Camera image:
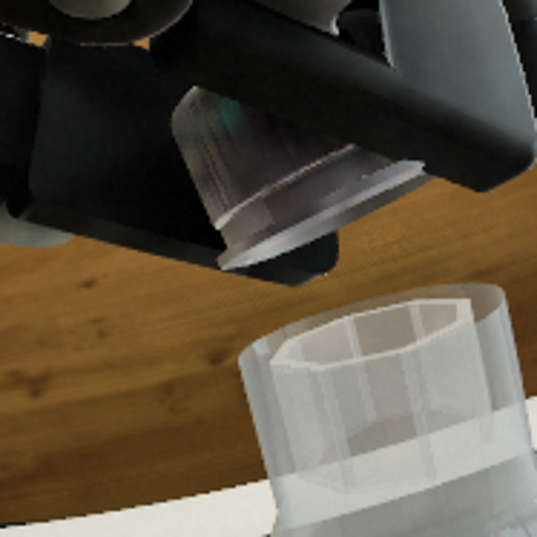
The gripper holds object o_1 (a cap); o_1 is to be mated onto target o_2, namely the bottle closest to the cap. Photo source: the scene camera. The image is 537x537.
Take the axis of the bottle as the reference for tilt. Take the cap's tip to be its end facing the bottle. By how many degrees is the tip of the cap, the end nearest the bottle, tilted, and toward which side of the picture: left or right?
10.9° to the right
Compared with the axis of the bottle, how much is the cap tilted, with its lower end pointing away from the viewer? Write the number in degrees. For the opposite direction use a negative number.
-7.9
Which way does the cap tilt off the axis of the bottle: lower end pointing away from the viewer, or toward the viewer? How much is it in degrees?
toward, 7.9°
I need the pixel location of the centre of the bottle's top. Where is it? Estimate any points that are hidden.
(373, 330)
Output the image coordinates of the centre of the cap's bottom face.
(350, 216)
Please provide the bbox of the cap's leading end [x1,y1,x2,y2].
[223, 151, 474, 274]
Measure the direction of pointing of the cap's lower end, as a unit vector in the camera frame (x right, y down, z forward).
[0.39, 0.87, -0.29]
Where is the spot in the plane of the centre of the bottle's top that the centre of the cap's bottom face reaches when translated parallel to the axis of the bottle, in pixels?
(377, 329)
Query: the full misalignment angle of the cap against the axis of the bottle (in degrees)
13.5°
